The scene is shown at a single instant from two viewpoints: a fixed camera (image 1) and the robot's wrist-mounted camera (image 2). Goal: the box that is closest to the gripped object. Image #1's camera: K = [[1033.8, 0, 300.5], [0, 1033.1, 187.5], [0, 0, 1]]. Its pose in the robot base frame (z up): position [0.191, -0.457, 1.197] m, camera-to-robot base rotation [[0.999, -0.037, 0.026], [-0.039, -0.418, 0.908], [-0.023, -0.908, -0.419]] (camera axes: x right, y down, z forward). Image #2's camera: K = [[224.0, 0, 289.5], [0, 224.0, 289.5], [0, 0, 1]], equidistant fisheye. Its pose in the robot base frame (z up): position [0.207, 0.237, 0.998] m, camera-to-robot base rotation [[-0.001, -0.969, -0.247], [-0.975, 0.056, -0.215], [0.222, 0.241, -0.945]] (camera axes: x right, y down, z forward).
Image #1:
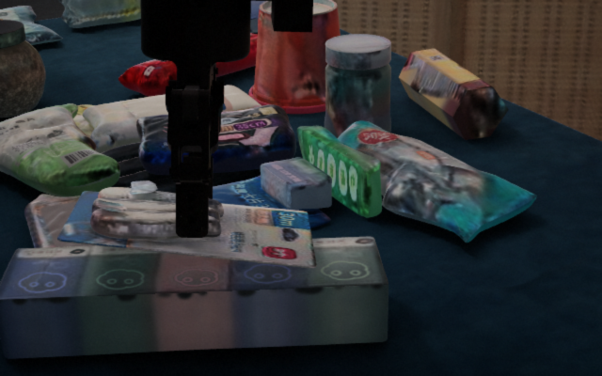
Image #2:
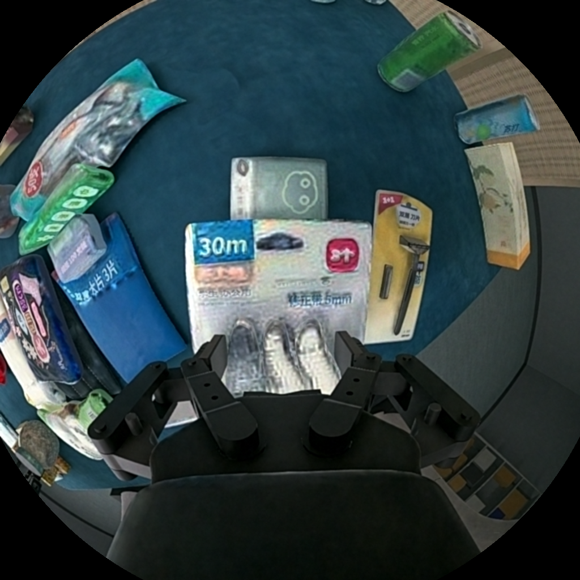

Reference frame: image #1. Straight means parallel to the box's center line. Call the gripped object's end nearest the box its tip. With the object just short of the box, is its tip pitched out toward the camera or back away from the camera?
Out toward the camera
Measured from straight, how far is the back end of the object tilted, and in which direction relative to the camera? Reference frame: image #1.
9°, away from the camera
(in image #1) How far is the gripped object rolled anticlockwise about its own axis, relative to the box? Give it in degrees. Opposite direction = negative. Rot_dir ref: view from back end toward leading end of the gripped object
0
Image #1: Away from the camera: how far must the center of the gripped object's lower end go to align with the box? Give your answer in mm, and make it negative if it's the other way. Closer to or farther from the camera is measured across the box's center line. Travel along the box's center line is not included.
-5.3
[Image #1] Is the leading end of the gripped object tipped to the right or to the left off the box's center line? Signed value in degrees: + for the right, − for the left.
-9
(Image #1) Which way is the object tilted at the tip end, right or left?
Left
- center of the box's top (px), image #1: (193, 265)
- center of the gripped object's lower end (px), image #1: (191, 227)
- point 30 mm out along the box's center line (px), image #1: (191, 228)
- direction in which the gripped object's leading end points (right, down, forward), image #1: [-0.11, 0.96, 0.26]
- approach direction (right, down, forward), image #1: [0.02, 0.91, 0.42]
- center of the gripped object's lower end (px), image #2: (281, 346)
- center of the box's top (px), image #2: (281, 329)
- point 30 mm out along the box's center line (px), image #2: (289, 346)
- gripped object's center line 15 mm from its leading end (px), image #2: (281, 354)
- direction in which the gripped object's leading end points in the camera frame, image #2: [-0.06, -0.11, 0.99]
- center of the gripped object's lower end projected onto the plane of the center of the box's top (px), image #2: (274, 330)
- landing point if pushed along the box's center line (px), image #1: (193, 262)
